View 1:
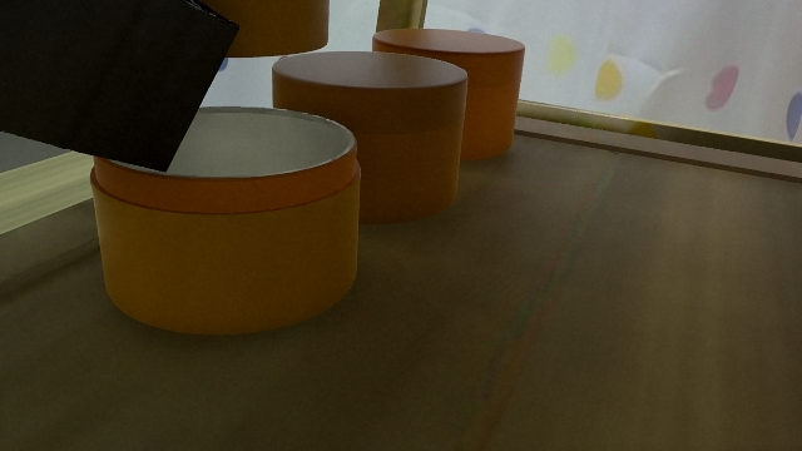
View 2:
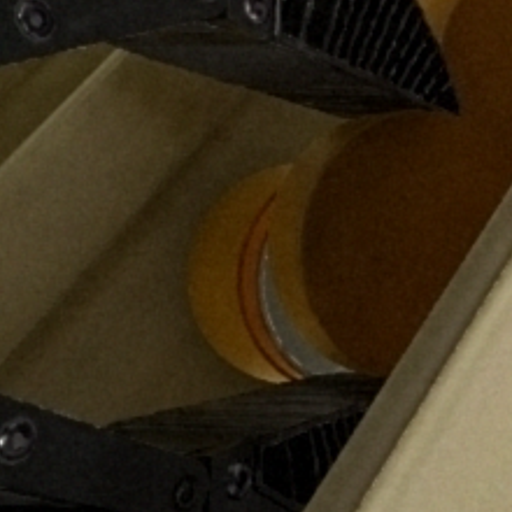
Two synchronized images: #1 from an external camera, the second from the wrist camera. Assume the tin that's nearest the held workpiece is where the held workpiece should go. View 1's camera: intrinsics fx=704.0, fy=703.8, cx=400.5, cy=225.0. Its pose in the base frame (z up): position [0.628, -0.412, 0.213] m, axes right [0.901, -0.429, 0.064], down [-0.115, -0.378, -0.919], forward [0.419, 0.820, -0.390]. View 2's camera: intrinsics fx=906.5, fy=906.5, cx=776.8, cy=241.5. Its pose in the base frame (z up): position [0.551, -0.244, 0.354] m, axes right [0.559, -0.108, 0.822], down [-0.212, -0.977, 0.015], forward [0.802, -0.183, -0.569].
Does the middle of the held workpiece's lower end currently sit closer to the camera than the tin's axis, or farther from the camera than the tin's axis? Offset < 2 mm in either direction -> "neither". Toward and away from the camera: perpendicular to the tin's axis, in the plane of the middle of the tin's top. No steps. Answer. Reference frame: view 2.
closer
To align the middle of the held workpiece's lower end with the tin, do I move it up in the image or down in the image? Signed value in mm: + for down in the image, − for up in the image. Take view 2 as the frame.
7.1
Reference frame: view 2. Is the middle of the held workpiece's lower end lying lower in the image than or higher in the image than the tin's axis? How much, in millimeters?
7.1 mm higher
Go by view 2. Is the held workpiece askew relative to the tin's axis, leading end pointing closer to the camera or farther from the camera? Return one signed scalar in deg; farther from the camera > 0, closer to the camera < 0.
0
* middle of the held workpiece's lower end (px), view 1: (193, 35)
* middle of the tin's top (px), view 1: (229, 134)
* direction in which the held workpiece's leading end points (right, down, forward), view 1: [-0.07, 0.92, 0.38]
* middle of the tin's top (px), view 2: (378, 278)
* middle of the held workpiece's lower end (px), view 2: (401, 244)
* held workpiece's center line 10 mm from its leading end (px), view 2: (432, 245)
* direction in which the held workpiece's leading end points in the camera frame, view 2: [-0.83, 0.00, 0.56]
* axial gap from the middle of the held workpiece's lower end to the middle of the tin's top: 17.8 mm
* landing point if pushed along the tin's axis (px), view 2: (351, 243)
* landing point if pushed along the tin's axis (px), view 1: (197, 124)
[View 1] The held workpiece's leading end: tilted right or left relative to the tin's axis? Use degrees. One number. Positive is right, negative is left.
-1
